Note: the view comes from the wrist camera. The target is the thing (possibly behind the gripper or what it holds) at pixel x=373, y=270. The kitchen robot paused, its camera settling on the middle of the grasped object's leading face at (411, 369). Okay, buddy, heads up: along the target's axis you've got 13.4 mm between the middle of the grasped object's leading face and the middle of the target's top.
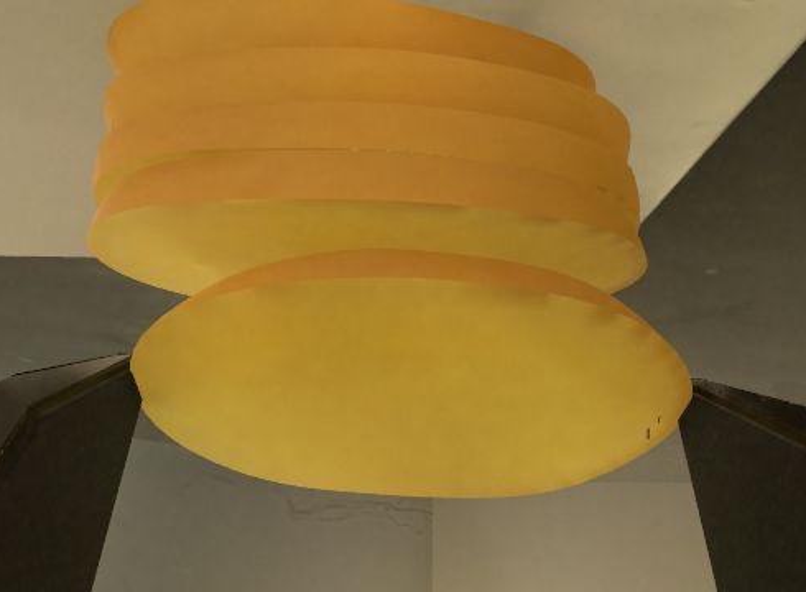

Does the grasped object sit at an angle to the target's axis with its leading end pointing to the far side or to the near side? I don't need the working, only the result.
Far side
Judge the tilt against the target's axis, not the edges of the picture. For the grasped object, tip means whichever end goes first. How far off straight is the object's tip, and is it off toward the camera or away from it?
24°, away from the camera
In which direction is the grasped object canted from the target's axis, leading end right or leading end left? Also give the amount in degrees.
0 deg
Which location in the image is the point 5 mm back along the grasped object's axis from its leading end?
(411, 403)
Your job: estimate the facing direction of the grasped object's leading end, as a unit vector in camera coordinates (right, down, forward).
[0.02, -0.78, 0.62]
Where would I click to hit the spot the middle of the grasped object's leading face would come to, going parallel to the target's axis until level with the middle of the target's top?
(412, 269)
